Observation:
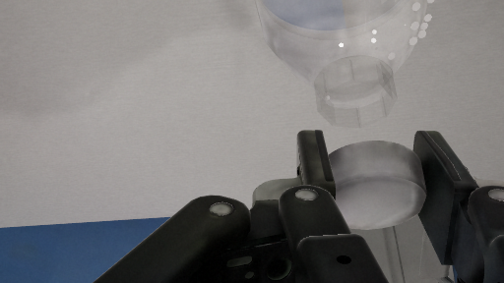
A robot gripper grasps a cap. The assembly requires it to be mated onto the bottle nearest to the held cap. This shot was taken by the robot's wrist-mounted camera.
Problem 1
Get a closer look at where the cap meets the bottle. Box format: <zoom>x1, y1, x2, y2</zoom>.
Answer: <zoom>240, 30, 470, 260</zoom>
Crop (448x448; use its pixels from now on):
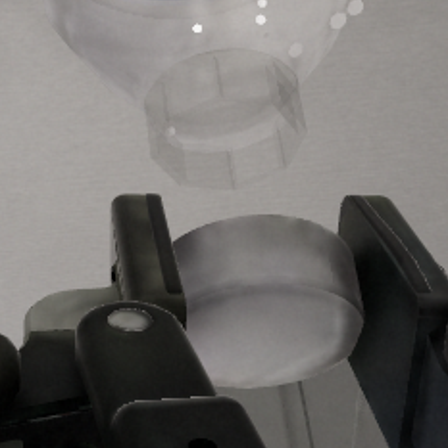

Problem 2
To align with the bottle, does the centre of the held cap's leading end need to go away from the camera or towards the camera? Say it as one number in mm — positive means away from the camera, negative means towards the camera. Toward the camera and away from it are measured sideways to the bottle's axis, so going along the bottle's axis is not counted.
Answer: -2.6

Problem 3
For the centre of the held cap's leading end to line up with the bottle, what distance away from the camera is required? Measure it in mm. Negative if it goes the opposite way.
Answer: -2.6
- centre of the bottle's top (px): [228, 145]
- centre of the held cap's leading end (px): [249, 270]
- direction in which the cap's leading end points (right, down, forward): [0.01, -0.80, 0.60]
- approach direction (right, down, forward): [-0.02, -0.81, 0.59]
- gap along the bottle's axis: 21.9 mm
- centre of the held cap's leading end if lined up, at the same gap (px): [246, 261]
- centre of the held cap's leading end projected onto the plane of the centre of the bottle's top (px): [231, 155]
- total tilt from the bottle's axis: 1.6°
